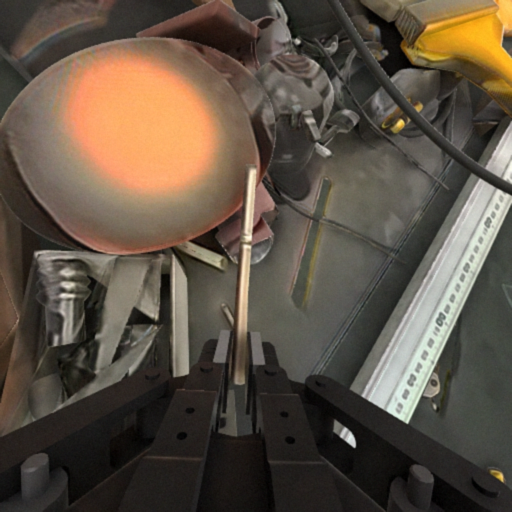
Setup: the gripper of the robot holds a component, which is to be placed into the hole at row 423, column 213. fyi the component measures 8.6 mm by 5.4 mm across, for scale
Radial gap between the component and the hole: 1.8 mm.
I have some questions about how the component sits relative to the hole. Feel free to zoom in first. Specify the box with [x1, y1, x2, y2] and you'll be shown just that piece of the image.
[160, 310, 300, 450]
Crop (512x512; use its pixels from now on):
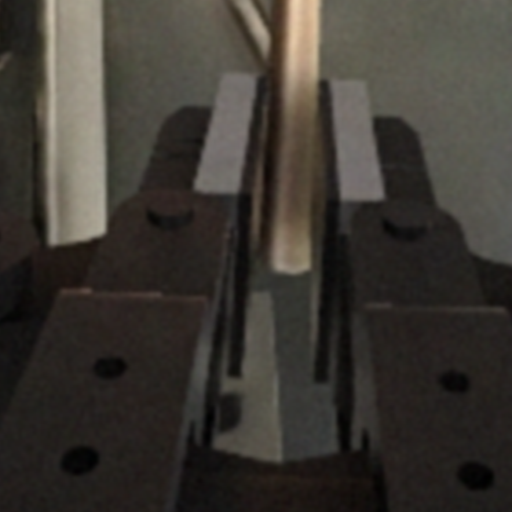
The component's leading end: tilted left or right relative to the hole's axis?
left
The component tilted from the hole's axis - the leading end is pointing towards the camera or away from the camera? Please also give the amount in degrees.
away, 1°
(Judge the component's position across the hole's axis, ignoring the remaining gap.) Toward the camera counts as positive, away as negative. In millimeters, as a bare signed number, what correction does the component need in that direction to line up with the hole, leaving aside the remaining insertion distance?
7.4
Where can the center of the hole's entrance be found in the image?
[197, 416]
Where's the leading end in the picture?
[282, 266]
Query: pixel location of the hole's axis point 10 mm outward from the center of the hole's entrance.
[192, 343]
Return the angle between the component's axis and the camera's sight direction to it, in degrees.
65°
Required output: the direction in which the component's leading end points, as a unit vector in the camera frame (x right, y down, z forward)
[-0.06, 1.00, 0.01]
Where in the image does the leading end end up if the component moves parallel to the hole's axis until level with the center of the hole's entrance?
[289, 373]
